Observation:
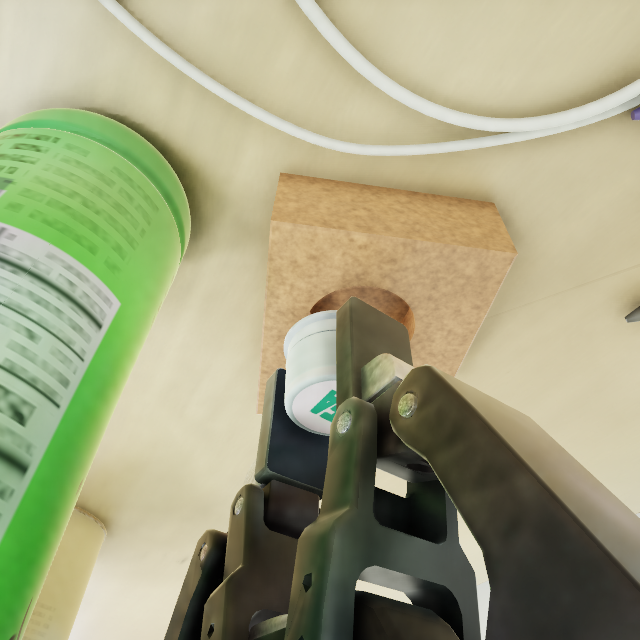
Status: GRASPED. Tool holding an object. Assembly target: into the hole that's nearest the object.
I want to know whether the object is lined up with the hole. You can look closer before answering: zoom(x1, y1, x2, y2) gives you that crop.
zoom(160, 150, 480, 470)
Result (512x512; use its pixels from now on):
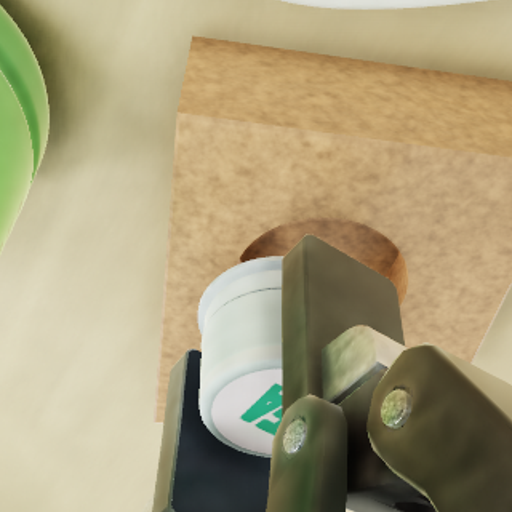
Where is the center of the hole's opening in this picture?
x=320, y=285
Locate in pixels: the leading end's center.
x=280, y=316
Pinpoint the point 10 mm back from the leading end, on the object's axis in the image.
x=281, y=355
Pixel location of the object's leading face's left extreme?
x=198, y=318
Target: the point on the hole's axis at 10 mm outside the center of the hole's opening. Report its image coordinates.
x=321, y=318
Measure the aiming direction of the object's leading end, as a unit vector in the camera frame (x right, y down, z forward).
[0.01, -0.69, 0.73]
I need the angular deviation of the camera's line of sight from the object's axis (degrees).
47
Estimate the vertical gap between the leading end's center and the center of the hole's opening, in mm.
16.0
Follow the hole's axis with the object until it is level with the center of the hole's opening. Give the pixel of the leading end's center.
x=281, y=262
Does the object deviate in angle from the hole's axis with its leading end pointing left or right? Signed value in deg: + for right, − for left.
-1
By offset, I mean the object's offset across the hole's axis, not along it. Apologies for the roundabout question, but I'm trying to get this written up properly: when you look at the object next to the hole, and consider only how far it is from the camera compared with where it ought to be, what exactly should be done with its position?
Move it farther from the camera
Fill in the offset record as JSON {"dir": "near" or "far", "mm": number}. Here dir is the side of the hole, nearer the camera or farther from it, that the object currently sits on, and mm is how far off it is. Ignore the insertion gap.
{"dir": "near", "mm": 7.0}
